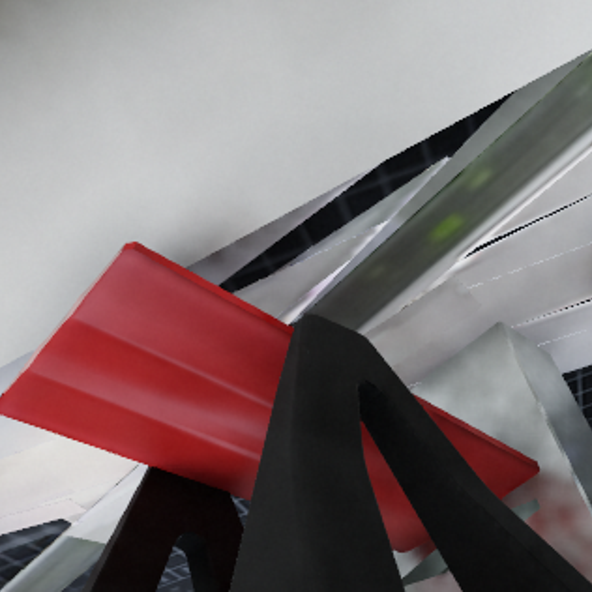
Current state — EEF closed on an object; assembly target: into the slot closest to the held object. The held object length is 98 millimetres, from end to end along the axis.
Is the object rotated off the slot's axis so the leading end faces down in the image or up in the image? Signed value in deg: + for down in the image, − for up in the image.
+5

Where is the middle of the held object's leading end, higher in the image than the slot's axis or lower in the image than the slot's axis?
higher

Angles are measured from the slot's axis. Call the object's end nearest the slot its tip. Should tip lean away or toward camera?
away
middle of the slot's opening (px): x=462, y=547
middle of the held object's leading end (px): x=468, y=512
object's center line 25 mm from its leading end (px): x=393, y=479
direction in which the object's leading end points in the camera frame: [0.72, 0.50, 0.49]
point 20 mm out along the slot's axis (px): x=405, y=535
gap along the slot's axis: 1.0 mm
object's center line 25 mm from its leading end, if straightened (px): x=397, y=492
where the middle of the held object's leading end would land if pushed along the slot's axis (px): x=471, y=512
